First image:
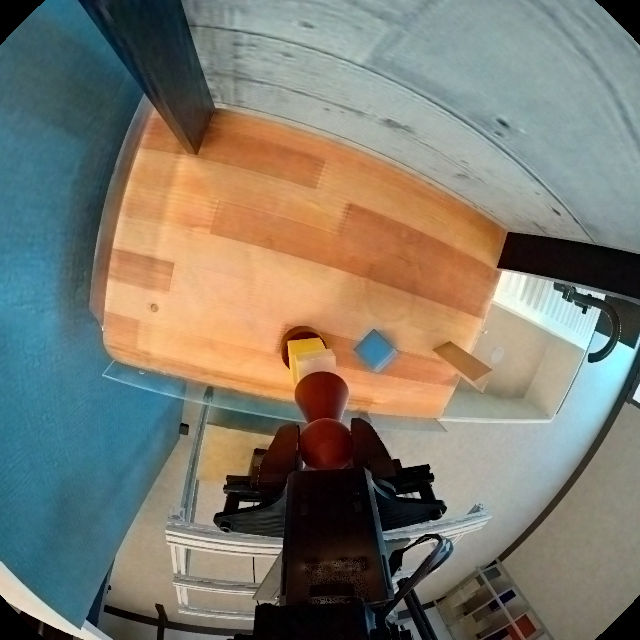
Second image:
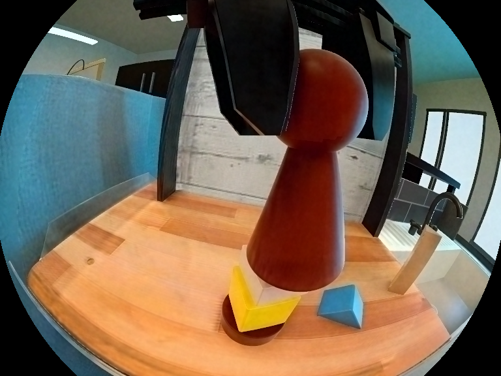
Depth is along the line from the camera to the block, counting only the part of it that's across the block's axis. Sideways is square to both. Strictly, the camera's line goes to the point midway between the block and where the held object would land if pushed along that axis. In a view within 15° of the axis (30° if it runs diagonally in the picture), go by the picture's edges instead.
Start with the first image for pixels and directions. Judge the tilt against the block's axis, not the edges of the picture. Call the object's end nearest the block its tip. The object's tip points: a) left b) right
b

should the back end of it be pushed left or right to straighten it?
right

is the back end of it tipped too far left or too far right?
left

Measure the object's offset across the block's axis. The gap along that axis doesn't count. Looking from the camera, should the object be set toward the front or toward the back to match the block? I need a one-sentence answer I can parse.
It should be set toward the front.

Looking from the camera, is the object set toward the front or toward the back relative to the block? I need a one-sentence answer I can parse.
It is set toward the back.

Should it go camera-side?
Yes.

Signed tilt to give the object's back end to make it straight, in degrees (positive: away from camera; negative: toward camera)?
+4°

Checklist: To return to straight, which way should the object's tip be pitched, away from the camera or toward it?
The tip should be pitched 4° toward the camera.
